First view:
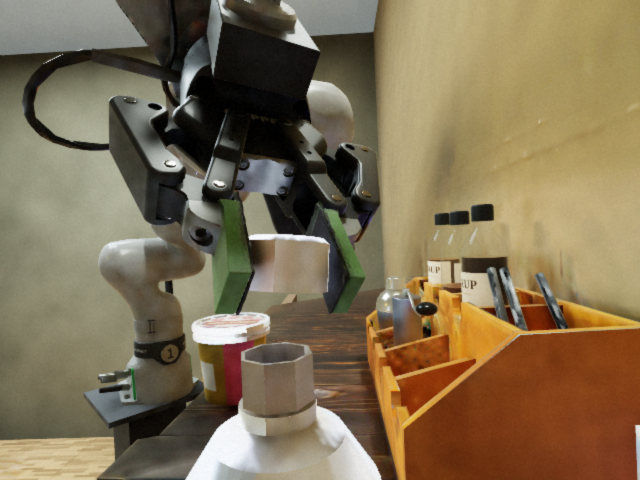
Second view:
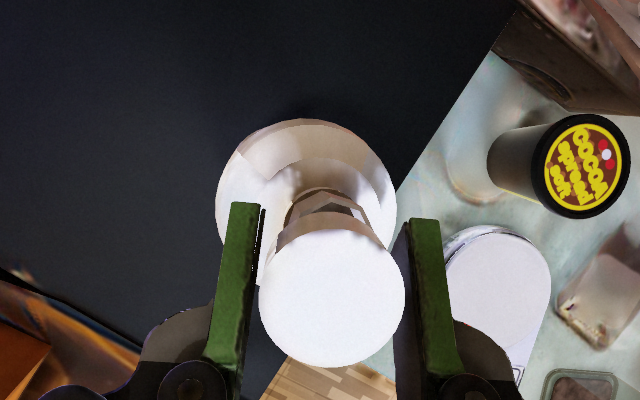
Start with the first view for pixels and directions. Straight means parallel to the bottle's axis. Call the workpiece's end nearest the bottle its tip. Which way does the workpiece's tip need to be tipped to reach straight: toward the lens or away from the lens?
Away from the lens, by 5°.

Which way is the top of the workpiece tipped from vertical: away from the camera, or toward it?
away

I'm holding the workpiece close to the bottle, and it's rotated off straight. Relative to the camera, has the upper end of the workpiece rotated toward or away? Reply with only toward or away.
away

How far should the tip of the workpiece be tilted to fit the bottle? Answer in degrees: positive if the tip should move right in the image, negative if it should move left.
+5°

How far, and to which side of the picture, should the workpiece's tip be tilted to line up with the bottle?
5° to the right

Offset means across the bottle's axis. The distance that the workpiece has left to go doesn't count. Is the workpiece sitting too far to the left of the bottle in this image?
No

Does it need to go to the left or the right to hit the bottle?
left

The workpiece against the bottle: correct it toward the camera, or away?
toward the camera

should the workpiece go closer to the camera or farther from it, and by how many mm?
closer to the camera, 5.3 mm

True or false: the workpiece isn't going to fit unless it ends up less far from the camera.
True
